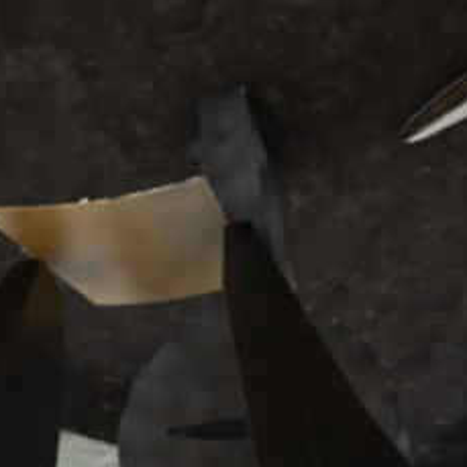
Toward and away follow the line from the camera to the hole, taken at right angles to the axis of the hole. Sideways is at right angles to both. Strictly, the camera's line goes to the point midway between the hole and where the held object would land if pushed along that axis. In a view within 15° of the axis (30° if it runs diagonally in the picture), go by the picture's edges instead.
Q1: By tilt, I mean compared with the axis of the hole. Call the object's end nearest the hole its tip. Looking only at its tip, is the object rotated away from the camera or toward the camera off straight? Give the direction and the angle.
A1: Away from the camera, 16°
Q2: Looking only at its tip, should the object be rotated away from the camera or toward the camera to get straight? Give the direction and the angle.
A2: Toward the camera, 16°
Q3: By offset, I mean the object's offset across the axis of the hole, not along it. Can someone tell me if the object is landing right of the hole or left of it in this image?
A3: It's landing left of it.
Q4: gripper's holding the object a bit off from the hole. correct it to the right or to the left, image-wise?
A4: to the right
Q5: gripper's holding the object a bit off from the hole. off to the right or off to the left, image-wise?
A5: to the left
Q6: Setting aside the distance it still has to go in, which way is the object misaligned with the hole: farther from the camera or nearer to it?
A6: Farther
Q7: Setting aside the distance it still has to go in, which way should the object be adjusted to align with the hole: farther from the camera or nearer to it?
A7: Nearer
